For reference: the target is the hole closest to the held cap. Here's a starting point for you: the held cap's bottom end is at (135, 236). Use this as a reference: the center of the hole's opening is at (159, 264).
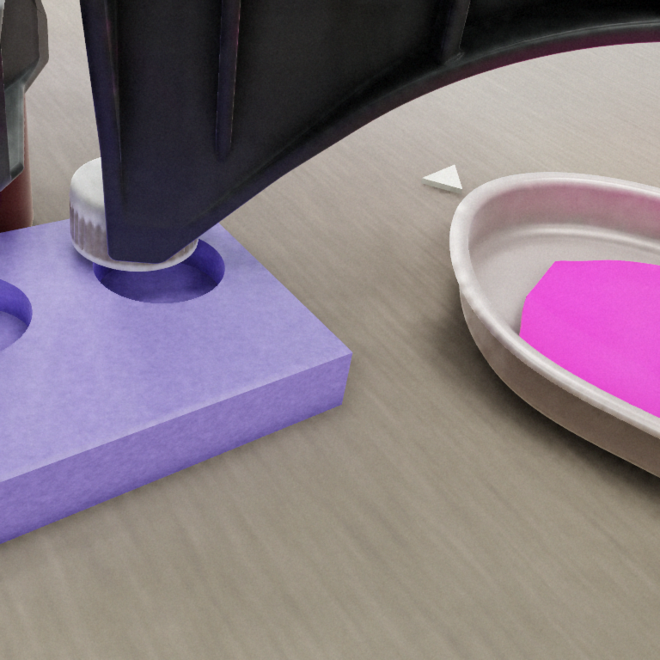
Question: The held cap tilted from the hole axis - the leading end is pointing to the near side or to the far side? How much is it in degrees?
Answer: Far side, 1°
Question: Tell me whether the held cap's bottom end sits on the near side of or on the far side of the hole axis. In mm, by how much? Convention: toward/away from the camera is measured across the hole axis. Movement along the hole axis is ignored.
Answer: Far side, 8.6 mm
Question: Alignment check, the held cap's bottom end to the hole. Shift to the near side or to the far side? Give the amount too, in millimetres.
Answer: Near side, 8.6 mm
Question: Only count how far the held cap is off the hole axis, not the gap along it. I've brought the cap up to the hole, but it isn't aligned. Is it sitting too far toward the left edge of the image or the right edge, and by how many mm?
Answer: The left edge, 5.8 mm
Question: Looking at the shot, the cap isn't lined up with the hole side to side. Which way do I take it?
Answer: Right
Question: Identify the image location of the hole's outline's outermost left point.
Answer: (92, 263)
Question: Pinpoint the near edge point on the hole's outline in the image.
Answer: (160, 303)
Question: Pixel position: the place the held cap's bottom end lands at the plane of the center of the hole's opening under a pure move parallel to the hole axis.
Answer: (135, 244)
